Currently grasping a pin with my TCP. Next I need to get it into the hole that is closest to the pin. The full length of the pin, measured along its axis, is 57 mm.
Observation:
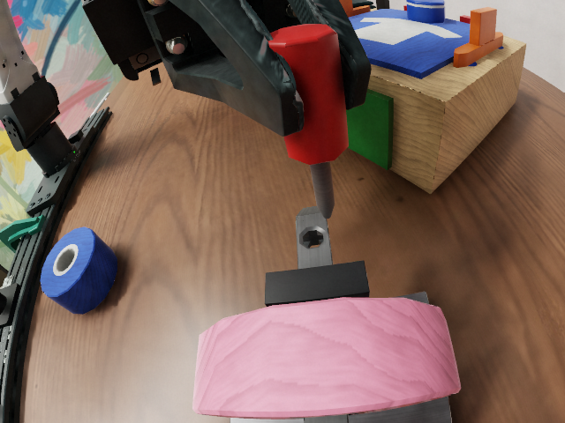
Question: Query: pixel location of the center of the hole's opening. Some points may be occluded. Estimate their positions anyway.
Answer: (312, 237)
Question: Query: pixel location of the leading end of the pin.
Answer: (327, 216)
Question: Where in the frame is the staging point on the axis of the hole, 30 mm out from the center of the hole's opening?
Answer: (296, 168)
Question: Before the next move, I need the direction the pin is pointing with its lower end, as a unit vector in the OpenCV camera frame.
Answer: [0.20, 0.66, 0.73]
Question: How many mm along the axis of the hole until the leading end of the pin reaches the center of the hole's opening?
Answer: 6.5 mm
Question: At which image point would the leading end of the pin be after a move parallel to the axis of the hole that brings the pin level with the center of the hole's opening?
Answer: (329, 228)
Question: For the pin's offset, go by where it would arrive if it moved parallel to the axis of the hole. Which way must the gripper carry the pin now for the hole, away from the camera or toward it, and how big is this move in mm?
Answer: Toward the camera, 2.2 mm.
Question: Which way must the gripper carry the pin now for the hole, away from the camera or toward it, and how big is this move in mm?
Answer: Toward the camera, 2.2 mm.
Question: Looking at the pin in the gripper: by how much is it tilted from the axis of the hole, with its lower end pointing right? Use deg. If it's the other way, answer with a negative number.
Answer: -1.0
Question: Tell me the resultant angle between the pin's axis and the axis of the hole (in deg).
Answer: 1.2°
